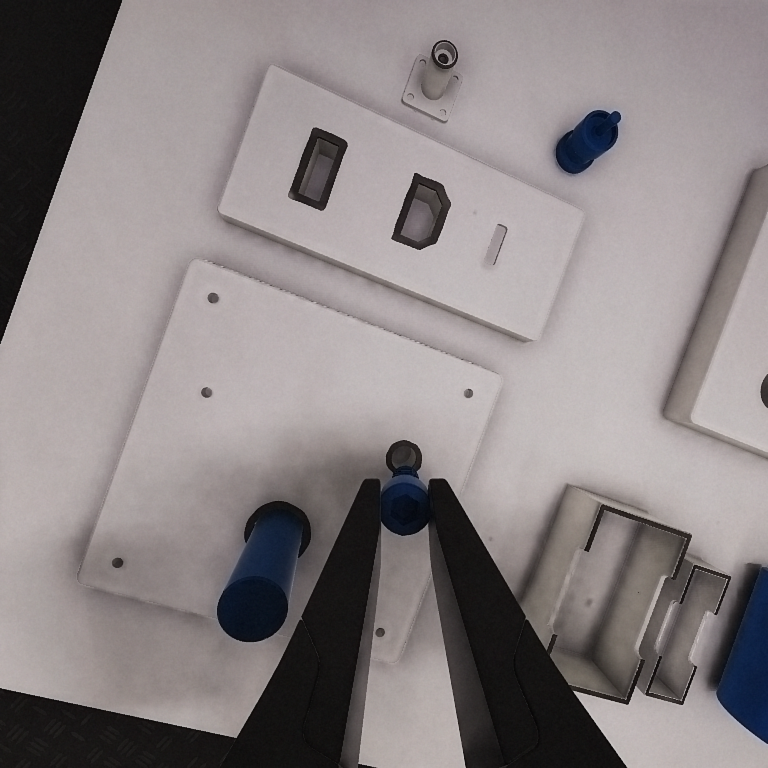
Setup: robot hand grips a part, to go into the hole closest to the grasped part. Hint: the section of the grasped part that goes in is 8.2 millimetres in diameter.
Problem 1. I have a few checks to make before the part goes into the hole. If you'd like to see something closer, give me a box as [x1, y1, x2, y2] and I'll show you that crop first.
[350, 440, 450, 540]
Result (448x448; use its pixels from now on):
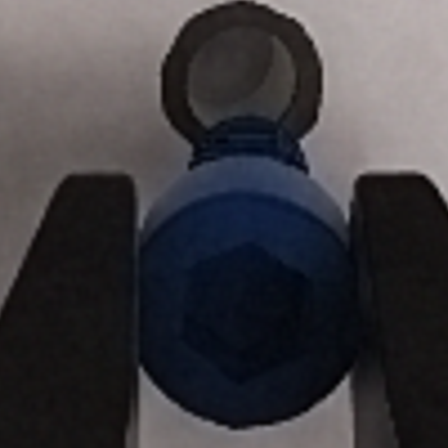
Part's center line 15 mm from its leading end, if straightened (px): (293, 246)
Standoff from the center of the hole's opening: 12.9 mm
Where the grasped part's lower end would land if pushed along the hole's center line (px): (217, 120)
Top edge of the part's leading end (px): (248, 111)
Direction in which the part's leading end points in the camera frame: [0.06, -0.02, 1.00]
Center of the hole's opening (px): (242, 83)
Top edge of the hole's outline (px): (242, 26)
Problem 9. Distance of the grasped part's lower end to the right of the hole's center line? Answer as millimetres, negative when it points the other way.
-2.0
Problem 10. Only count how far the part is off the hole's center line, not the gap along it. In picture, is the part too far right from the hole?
No
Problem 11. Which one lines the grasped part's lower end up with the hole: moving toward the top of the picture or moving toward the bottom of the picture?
Up
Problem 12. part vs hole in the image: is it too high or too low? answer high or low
low
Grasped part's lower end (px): (248, 171)
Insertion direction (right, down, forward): [-0.13, -0.06, 0.99]
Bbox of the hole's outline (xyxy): [186, 28, 298, 138]
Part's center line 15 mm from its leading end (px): (246, 237)
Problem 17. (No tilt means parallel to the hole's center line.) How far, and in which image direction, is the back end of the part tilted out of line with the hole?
11° to the left
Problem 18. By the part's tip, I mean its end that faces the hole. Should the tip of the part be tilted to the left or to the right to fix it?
The tip should be tilted to the left.
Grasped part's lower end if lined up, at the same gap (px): (276, 130)
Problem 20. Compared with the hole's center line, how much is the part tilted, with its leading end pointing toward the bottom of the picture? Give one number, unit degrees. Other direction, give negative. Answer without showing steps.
2
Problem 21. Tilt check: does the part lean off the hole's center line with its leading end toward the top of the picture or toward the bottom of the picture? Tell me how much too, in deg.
Down, 2 deg
